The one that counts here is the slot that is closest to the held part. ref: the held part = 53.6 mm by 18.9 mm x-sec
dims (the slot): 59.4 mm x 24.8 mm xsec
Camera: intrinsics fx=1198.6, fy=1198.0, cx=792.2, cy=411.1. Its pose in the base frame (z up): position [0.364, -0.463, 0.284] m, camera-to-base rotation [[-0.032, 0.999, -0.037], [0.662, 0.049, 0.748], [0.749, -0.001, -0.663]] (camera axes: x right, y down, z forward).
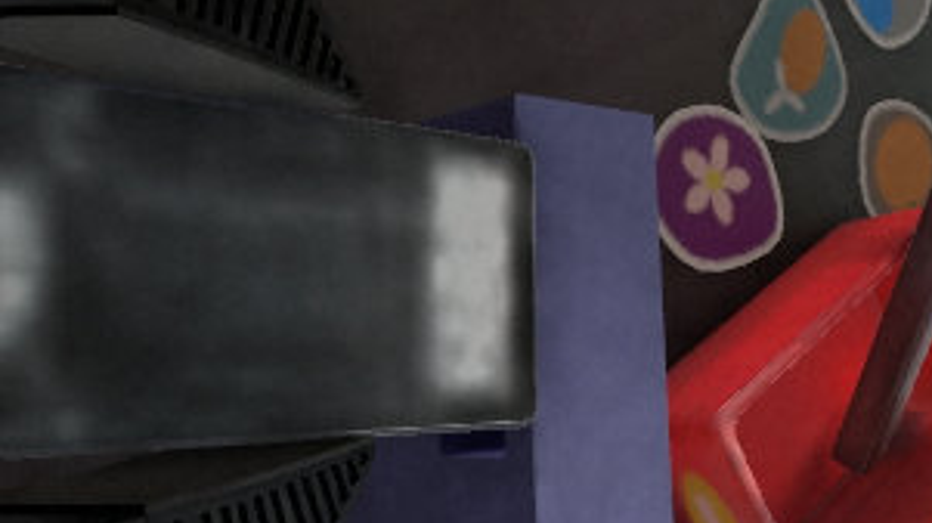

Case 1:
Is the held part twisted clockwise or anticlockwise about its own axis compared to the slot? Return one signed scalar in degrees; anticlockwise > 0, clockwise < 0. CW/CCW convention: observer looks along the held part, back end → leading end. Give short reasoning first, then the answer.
Across its leading end, its midline runs from [511, 420] to [514, 148]
Matched to the slot, that would run from [517, 420] to [508, 149]
So it's rolled about 5° clockwise
So: -5
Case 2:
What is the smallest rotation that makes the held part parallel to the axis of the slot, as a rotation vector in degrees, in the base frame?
[0, 0, 1]
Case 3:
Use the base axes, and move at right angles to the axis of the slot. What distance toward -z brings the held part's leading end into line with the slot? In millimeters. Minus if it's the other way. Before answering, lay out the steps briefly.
Move toward the bottom of the picture ≈ 6.5 mm, along [0.99, 0.11, -0.06]
Move away from the viewer ≈ 24.8 mm, along [-0.06, -0.01, -1.00]
z: 6.5 × -0.06 + 24.8 × -1.0 = -25.2 mm
So: 25.2
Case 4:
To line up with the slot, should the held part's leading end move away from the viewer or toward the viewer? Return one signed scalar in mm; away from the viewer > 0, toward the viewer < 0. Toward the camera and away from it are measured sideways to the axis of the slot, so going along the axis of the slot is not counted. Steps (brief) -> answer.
Leading end at [513, 285], slot at [464, 317]
Gap along the axis ≈ 5.2 mm
Pushed straight in, it lands at [535, 286]
Its miss has a component of 71.2 px toward the viewer
Scale that way ≈ 2.87 px/mm
Offset = 71.2 / 2.87 = 24.8 mm
So: 24.8
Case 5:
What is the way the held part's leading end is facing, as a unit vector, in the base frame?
[-0.09, 1.00, 0.00]
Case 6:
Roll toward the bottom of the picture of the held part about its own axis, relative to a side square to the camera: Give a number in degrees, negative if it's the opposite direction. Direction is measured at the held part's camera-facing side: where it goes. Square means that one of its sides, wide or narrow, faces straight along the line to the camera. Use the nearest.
-1
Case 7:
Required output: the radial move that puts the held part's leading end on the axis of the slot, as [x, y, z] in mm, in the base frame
[4.9, 0.6, -25.1]
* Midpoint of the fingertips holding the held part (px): [297, 274]
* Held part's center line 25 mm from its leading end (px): [396, 280]
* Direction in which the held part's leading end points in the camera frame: [0.66, -0.04, 0.75]
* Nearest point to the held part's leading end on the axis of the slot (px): [442, 317]
